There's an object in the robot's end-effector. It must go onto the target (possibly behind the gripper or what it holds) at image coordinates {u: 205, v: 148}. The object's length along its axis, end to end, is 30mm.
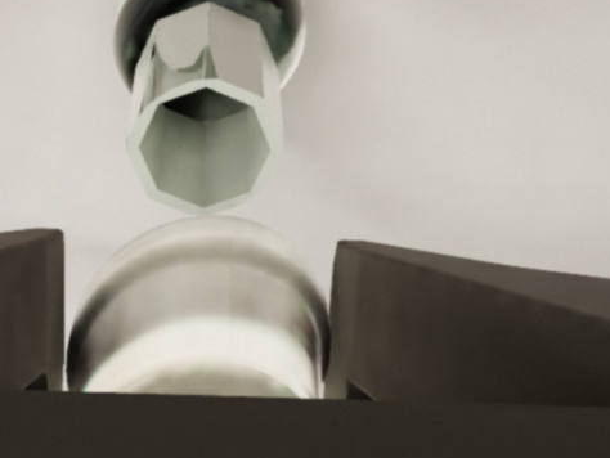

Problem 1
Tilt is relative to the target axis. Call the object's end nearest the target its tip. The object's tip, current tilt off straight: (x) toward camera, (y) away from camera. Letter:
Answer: y
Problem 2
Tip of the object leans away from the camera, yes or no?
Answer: Yes
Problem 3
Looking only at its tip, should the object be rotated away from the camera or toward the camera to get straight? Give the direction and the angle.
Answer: Toward the camera, 11°
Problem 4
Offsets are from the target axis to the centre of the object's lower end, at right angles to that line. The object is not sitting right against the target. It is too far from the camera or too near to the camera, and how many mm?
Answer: Too near to the camera, by 2.7 mm.
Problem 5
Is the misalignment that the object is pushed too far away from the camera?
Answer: No
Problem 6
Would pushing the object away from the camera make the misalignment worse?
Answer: No
